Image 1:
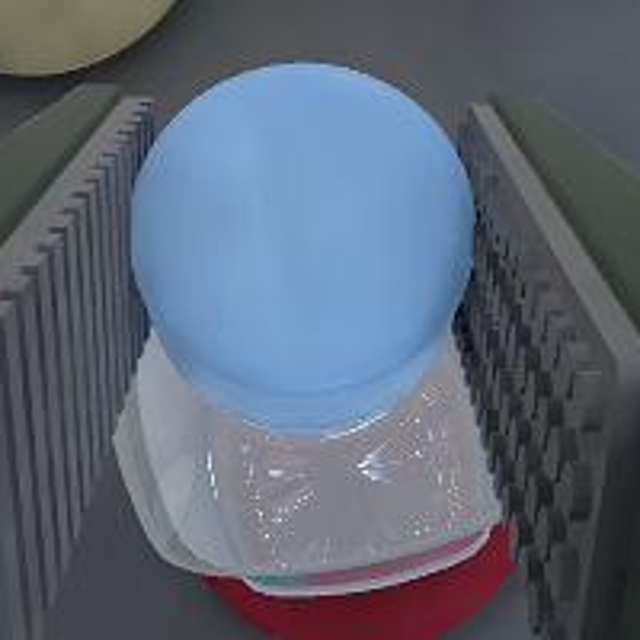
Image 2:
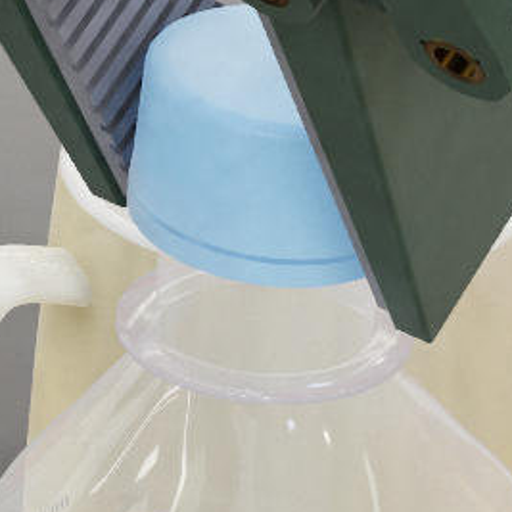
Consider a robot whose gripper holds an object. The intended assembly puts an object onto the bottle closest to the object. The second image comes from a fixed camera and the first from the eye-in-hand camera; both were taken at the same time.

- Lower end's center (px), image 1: x=301, y=283
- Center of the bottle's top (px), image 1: x=305, y=303
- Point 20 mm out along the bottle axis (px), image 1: x=291, y=248
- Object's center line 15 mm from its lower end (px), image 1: x=301, y=235
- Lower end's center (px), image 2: x=268, y=215
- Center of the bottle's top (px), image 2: x=265, y=318
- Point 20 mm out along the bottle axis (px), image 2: x=276, y=159
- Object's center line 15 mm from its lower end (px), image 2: x=285, y=95
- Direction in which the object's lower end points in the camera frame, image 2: [-0.10, 0.86, 0.49]
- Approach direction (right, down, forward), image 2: [-0.04, 0.89, 0.46]
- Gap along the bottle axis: 13.9 mm
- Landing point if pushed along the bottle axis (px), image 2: x=261, y=326
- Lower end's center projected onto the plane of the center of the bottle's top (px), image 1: x=310, y=318

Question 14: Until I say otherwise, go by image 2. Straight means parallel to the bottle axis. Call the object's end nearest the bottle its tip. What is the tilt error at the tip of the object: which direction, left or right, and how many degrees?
Left, 4°

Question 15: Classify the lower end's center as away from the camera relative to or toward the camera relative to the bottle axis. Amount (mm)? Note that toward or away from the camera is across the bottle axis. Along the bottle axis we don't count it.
Toward, 1.9 mm

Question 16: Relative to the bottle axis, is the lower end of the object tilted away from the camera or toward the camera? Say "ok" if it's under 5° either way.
ok

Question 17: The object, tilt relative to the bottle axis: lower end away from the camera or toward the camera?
Away

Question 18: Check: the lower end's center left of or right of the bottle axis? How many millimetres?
Left, 0.4 mm
